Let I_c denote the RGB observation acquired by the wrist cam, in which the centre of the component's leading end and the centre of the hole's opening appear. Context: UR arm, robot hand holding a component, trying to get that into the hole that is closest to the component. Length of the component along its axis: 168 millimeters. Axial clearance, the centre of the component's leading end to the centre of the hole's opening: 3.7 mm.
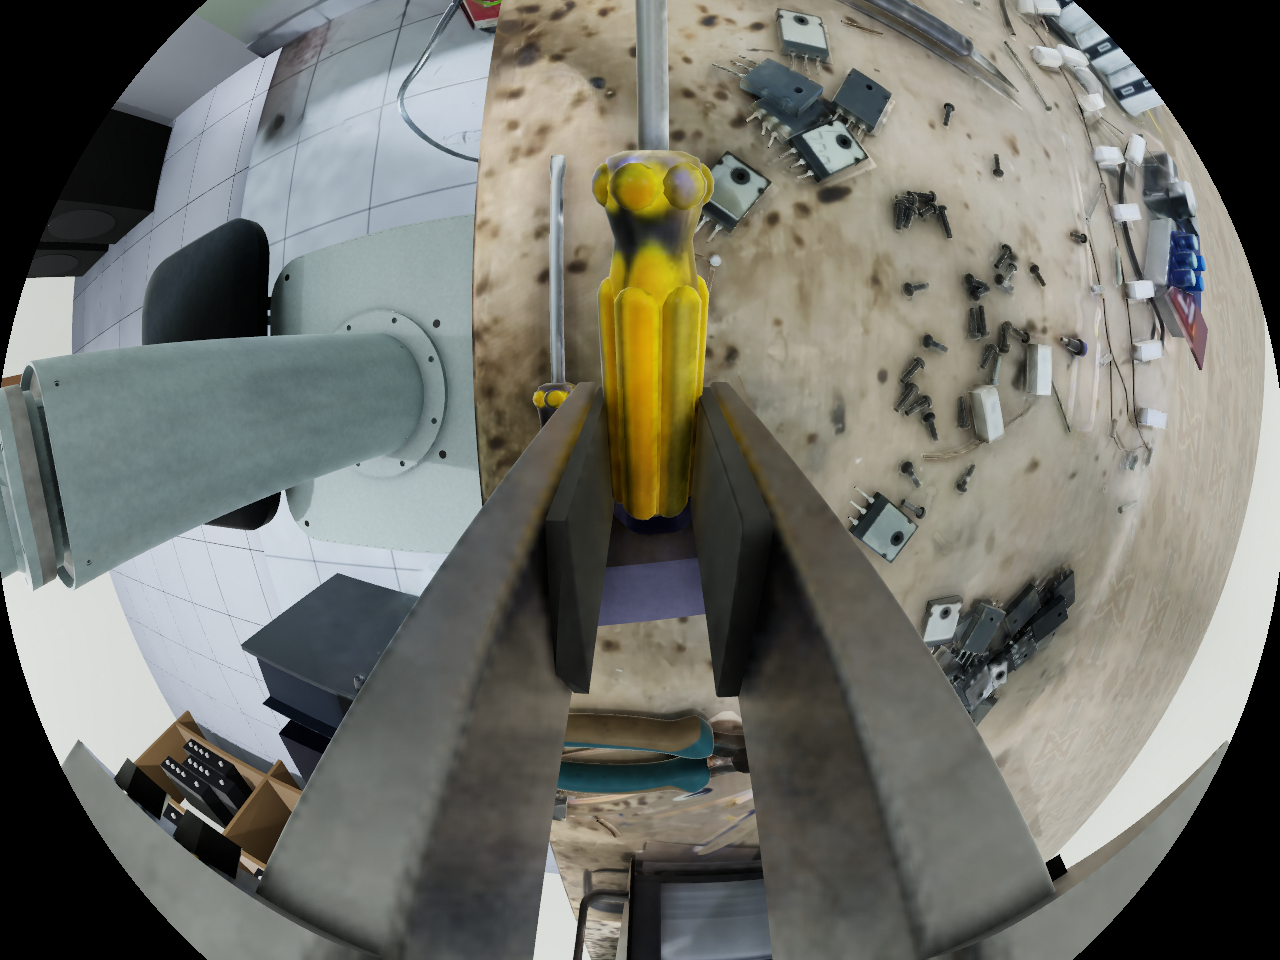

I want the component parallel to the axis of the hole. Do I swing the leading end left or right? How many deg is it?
right, 1 degree
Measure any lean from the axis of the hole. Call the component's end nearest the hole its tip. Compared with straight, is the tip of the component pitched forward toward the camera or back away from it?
The tip is pitched back away from the camera.
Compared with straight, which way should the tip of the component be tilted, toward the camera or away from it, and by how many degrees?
Toward the camera, 5°
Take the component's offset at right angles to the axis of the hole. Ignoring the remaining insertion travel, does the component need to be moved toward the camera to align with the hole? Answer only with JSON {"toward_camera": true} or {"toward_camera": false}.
{"toward_camera": false}
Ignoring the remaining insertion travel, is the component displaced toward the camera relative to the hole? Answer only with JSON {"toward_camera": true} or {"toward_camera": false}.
{"toward_camera": true}
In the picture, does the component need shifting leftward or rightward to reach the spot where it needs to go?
It needs shifting rightward.
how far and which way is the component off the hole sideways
0.7 mm left
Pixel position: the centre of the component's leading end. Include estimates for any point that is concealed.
(652, 498)
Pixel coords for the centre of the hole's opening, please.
(655, 506)
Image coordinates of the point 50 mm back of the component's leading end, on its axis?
(653, 274)
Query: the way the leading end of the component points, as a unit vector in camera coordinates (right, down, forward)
[0.01, 0.76, 0.65]
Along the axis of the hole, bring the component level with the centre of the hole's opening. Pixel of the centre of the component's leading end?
(652, 510)
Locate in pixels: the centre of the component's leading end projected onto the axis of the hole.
(655, 493)
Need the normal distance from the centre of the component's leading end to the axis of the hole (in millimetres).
1.8 mm
